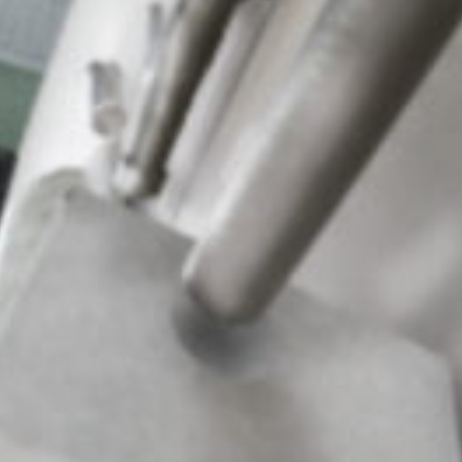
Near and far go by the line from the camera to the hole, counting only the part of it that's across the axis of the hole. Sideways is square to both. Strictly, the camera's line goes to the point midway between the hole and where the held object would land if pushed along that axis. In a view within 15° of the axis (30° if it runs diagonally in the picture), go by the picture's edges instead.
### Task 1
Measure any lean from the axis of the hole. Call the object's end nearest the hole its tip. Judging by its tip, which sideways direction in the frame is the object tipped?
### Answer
Right
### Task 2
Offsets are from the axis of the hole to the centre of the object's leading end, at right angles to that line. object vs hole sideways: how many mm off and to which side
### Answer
3 mm, left
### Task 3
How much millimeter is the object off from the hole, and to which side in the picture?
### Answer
3 mm to the left
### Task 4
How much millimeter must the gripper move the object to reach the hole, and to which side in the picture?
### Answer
3 mm to the right
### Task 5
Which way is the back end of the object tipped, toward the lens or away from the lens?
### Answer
Toward the lens
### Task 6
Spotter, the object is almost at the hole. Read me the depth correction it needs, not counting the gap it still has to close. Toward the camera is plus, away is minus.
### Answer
-2 mm
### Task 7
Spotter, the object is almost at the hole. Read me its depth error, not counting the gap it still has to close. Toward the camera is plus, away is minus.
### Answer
+2 mm
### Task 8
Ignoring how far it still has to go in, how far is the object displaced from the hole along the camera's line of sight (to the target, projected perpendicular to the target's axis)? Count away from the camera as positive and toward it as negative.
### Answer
-2 mm
